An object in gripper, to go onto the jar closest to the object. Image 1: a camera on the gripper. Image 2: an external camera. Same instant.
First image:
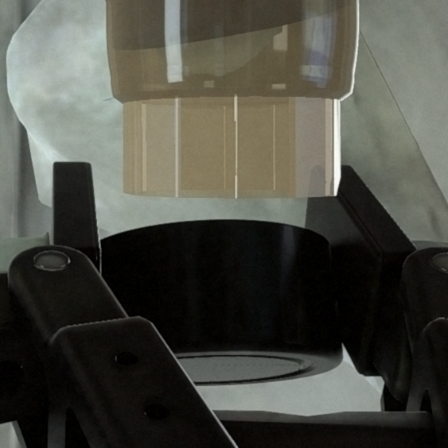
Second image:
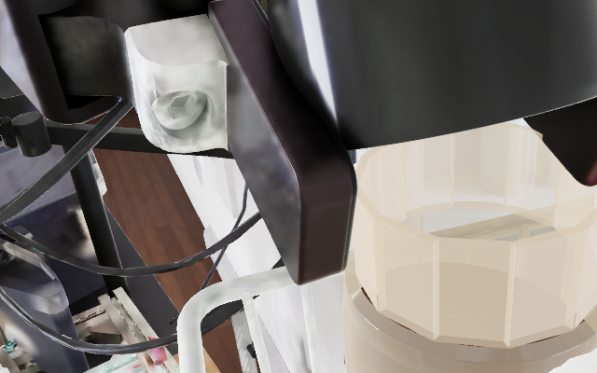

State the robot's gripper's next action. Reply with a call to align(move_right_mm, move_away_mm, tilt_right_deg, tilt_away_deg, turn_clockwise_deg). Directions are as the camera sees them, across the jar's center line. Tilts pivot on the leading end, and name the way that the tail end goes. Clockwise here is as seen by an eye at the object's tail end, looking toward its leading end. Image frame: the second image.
align(3.4, 2.9, 12, -19, 0)
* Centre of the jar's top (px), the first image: [229, 194]
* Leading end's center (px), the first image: [203, 254]
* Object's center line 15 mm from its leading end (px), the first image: [209, 338]
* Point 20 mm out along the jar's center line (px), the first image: [228, 306]
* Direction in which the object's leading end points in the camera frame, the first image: [-0.01, -0.93, 0.37]
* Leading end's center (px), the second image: [453, 113]
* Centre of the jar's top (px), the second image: [477, 172]
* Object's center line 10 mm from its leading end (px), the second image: [439, 41]
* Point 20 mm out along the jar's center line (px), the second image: [481, 42]
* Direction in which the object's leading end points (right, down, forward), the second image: [0.23, 0.96, 0.15]
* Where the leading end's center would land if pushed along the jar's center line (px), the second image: [452, 182]
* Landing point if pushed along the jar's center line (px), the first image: [204, 194]
